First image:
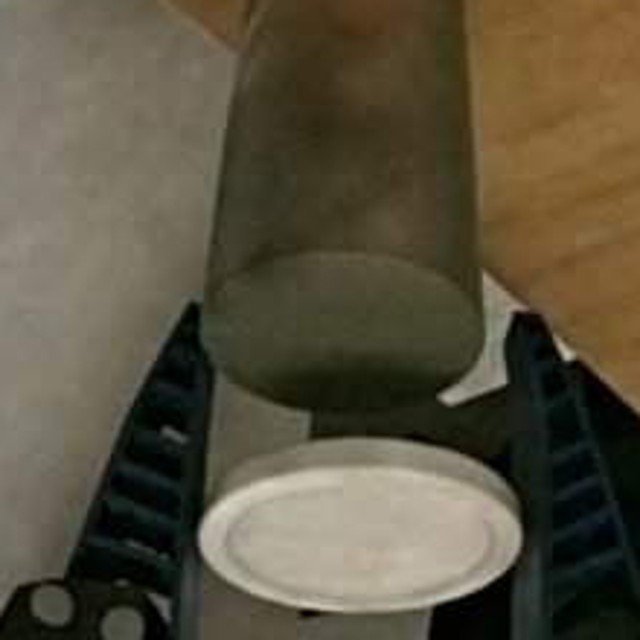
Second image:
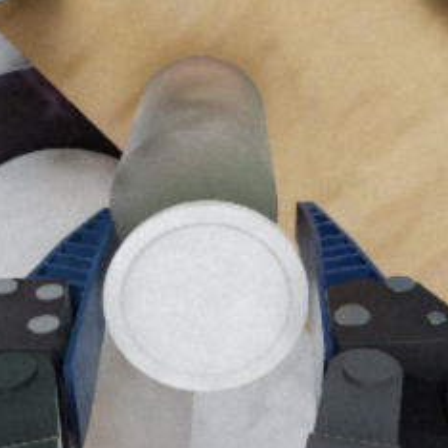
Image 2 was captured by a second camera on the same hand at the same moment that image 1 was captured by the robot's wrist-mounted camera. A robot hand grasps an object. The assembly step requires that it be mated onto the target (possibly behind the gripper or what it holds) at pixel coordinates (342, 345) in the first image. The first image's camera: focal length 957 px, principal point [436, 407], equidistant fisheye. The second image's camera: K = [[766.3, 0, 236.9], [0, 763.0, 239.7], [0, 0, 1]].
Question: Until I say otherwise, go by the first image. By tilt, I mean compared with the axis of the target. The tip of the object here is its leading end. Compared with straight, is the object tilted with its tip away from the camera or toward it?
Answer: It's tilted with its tip away from the camera.
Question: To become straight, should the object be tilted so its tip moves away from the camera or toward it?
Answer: It should be tilted so its tip moves toward the camera.
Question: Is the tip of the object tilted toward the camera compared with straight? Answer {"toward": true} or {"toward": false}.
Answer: {"toward": false}
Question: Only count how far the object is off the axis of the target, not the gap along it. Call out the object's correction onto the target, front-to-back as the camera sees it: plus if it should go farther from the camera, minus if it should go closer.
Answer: -10 mm
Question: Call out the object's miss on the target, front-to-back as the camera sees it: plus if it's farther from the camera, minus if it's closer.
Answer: +10 mm
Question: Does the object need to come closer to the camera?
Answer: Yes.
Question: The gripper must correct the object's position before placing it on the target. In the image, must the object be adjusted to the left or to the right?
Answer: To the left
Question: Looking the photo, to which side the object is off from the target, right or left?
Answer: Right
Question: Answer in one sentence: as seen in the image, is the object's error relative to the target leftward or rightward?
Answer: Its error is rightward.
